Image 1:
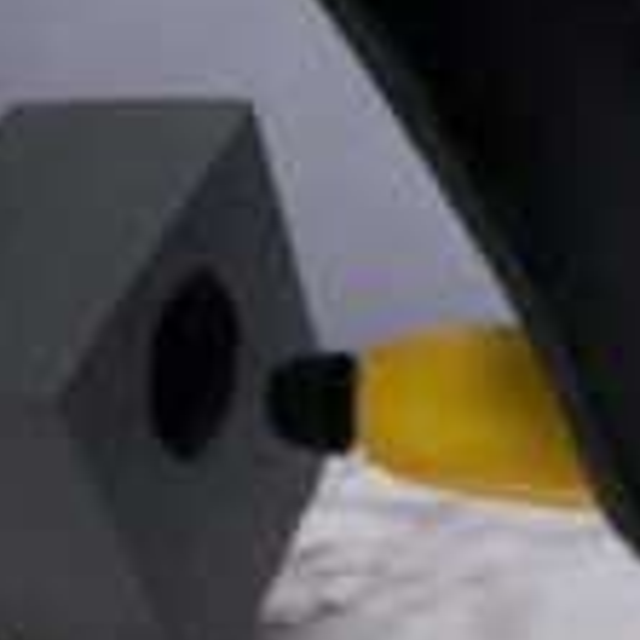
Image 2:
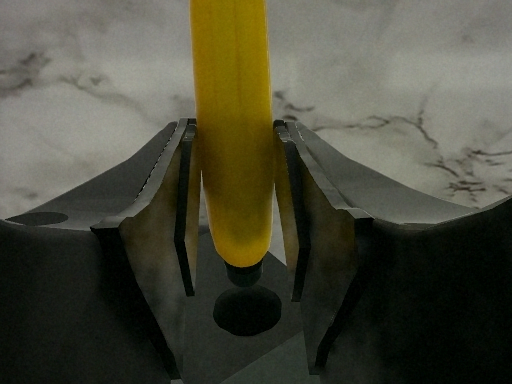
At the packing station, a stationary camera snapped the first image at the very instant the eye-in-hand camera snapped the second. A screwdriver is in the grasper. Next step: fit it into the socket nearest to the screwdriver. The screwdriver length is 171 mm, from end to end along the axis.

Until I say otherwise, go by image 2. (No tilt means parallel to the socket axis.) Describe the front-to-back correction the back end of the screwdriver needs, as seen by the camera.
Leaning away from the camera
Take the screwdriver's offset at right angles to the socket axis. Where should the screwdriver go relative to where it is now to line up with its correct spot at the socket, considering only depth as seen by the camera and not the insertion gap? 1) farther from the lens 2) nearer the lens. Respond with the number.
2
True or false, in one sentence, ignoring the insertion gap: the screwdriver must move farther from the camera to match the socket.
False, it must not move farther from the camera.
